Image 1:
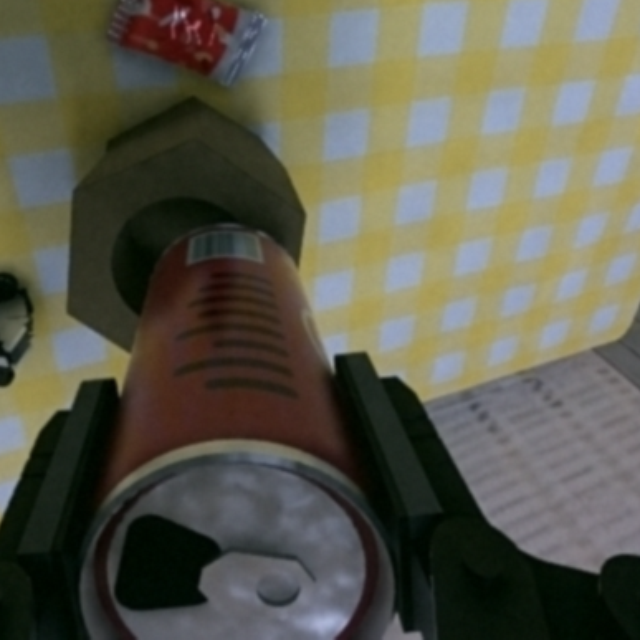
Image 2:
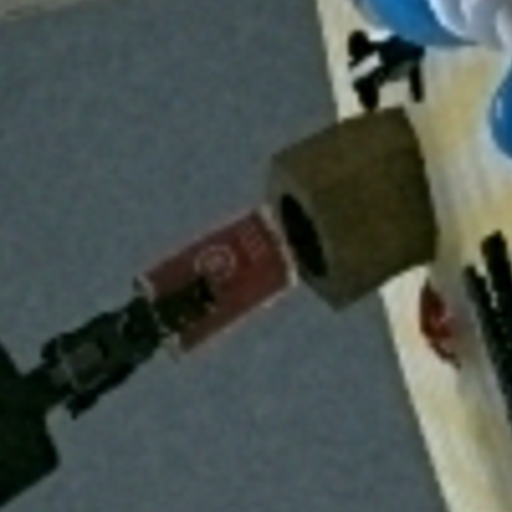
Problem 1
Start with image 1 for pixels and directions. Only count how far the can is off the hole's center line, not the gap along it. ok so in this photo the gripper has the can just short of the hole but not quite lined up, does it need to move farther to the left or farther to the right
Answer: farther to the left
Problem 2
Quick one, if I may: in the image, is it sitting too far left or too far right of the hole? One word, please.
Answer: right
